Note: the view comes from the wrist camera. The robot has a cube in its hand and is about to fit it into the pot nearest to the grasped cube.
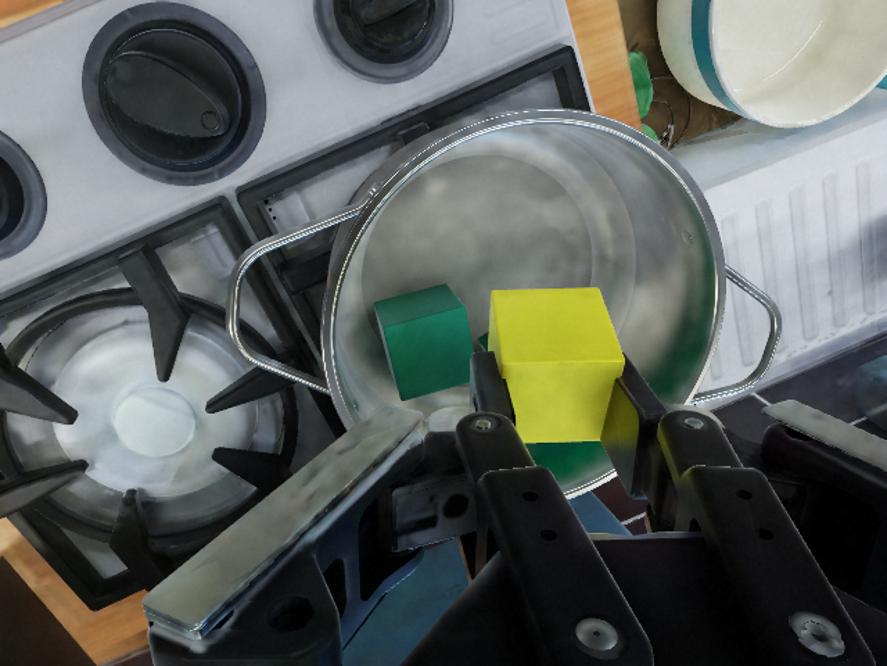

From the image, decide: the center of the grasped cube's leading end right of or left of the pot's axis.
left
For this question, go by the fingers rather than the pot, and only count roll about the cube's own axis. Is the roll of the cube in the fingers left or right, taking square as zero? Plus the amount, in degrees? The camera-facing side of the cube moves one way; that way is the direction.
0.9° left
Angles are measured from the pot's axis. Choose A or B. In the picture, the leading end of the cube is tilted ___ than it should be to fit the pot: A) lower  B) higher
B
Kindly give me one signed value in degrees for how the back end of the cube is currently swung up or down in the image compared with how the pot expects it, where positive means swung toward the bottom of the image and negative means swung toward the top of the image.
+18.8°
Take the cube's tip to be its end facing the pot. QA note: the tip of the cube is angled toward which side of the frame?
Right
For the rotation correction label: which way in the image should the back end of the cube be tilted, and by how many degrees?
Right, 10.0°
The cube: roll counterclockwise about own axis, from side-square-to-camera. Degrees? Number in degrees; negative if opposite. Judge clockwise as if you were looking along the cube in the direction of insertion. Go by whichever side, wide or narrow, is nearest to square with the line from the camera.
-14.9
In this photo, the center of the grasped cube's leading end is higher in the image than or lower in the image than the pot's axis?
higher
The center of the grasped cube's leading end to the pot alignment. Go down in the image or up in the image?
down
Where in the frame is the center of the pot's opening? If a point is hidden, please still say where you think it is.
[535, 330]
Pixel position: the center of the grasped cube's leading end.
[540, 329]
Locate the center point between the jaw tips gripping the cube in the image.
[546, 379]
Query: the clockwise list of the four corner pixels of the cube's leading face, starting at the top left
[490, 289], [599, 286], [584, 365], [486, 367]
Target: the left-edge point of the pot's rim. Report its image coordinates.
[334, 347]
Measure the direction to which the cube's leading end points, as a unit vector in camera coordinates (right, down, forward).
[-0.03, -0.65, 0.76]
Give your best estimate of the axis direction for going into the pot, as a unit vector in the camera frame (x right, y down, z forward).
[-0.22, -0.37, 0.91]
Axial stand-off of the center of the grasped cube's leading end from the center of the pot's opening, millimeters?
12.4 mm
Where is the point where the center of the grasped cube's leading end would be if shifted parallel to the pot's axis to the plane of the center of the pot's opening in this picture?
[525, 314]
